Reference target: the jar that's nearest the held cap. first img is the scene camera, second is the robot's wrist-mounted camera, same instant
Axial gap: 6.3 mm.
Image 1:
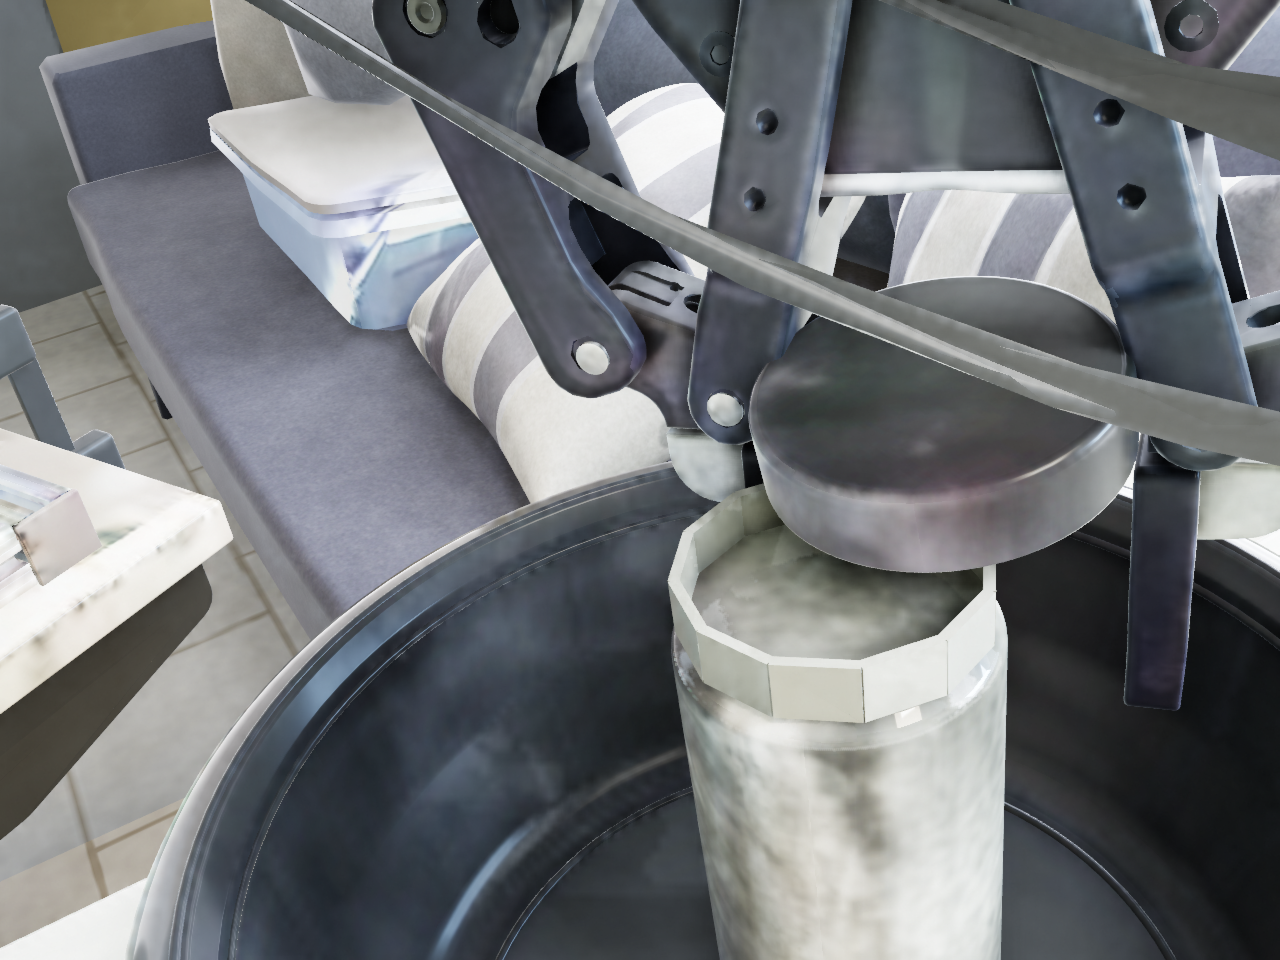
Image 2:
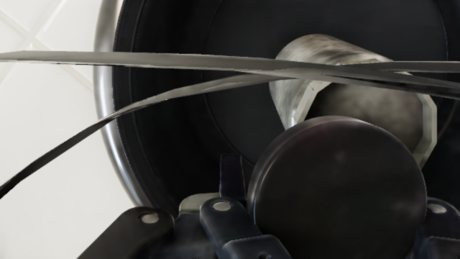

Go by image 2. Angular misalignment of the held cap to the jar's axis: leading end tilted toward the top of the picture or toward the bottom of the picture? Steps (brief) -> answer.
Leading end at (329, 197)
10 mm back along its center line: (340, 209)
If it were straight, that would be at (336, 213)
The difference has a component of 4.3 px toward the top of the picture
At about 3.68 px/mm, that's 4.3 / 3.68 = 1.2 mm
Its tail end leans asin(1.2 / 10) = 7° that way, so its leading end points toward the bottom of the picture
Final answer: down

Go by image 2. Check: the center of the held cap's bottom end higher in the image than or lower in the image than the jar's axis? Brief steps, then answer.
Leading end at (329, 197), jar at (367, 132)
Gap along the axis ≈ 6.3 mm
Pushed straight on, it lands at (324, 188)
Its miss has a component of 55.5 px toward the bottom of the picture
Scale that way ≈ 3.41 px/mm
Offset = 55.5 / 3.41 = 16.3 mm
Final answer: lower

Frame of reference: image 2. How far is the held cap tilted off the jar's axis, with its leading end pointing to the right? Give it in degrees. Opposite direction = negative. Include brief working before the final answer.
Leading end at (329, 197)
10 mm back along its center line: (340, 209)
If it were straight, that would be at (336, 213)
The difference has a component of 3.7 px to the right
At about 4.02 px/mm, that's 3.7 / 4.02 = 0.9 mm
Its tail end leans asin(0.9 / 10) = 5° that way, so its leading end points to the left
Final answer: -5
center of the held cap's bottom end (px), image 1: (944, 447)
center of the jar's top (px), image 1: (831, 559)
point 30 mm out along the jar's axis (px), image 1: (816, 334)
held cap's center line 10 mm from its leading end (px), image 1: (934, 381)
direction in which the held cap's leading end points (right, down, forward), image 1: [0.25, 0.76, 0.60]
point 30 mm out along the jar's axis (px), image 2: (405, 172)
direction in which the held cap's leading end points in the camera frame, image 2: [-0.09, -0.16, 0.98]
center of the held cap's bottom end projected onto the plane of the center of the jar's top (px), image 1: (944, 490)
